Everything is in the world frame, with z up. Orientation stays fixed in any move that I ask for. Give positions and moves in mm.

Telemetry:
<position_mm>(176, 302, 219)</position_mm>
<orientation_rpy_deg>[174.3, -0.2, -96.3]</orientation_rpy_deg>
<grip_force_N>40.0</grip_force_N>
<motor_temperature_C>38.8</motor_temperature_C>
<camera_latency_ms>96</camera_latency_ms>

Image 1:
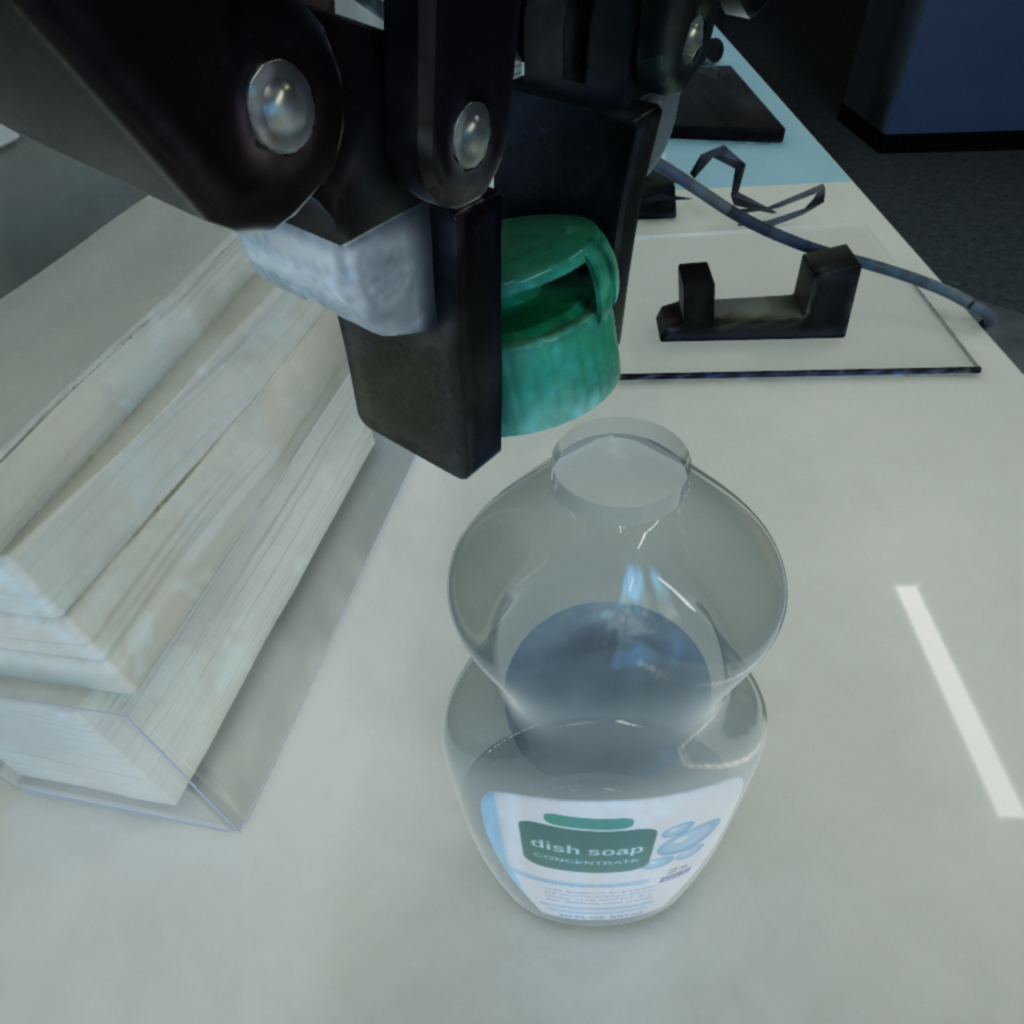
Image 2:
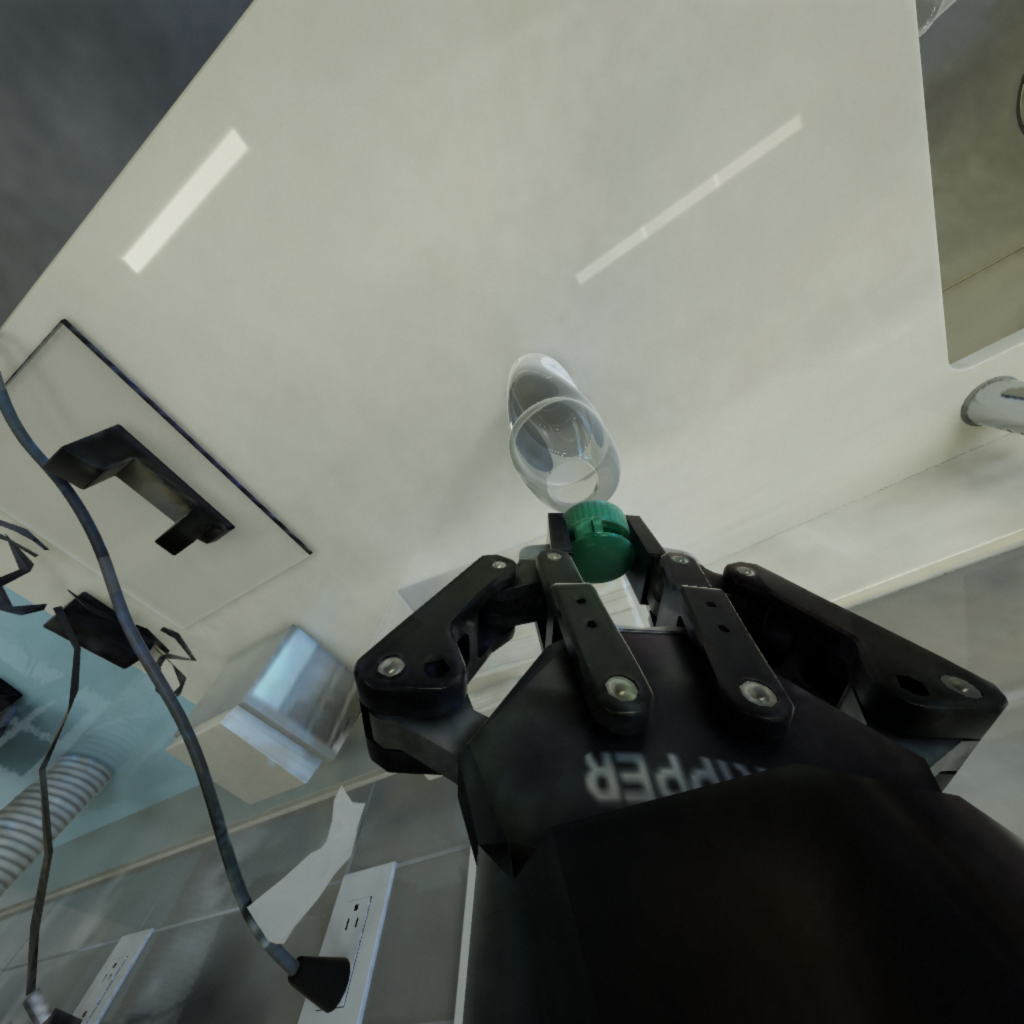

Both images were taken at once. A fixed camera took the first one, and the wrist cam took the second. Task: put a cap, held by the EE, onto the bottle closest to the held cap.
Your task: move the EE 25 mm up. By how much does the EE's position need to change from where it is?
(0, 0, 25)
